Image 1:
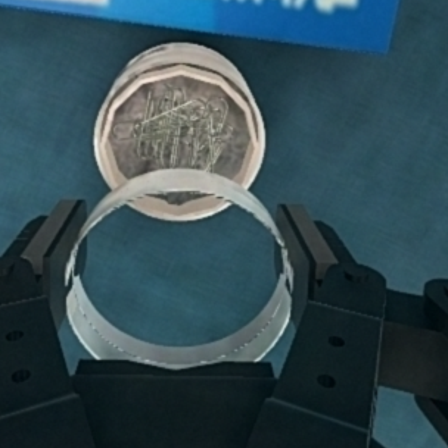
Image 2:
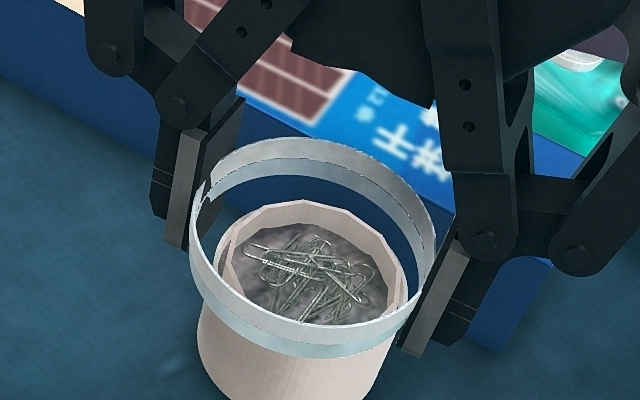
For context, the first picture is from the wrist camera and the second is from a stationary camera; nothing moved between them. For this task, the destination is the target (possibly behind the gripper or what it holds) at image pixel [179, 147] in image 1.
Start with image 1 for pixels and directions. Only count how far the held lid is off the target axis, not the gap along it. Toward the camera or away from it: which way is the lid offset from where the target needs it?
Away

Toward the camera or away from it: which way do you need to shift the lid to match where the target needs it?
Toward

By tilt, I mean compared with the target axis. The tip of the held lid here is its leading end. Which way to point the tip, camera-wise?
Away from the camera.

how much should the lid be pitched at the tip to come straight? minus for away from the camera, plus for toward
-2.0°

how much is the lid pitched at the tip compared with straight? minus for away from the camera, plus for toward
+2.0°
